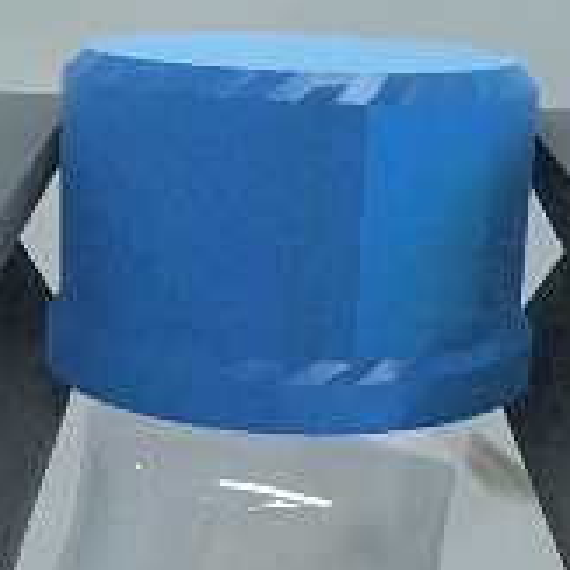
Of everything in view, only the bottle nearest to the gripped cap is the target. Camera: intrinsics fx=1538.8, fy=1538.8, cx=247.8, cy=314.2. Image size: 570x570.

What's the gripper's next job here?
Tilt the gripped cap's rear end 6° to the right, pivoting on its leading end. Then push it straight on.

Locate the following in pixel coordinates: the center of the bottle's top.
x=272, y=434

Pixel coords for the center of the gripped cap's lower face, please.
x=287, y=357

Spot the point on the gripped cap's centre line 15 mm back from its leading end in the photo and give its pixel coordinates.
x=296, y=139

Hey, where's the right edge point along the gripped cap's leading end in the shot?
x=527, y=370

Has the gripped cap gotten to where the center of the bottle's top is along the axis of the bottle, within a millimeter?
no

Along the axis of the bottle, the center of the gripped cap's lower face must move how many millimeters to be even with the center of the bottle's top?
5.5 mm

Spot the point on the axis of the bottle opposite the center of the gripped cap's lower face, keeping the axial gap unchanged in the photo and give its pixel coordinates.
x=284, y=359

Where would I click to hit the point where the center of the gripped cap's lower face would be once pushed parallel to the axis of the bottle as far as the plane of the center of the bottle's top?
x=275, y=432
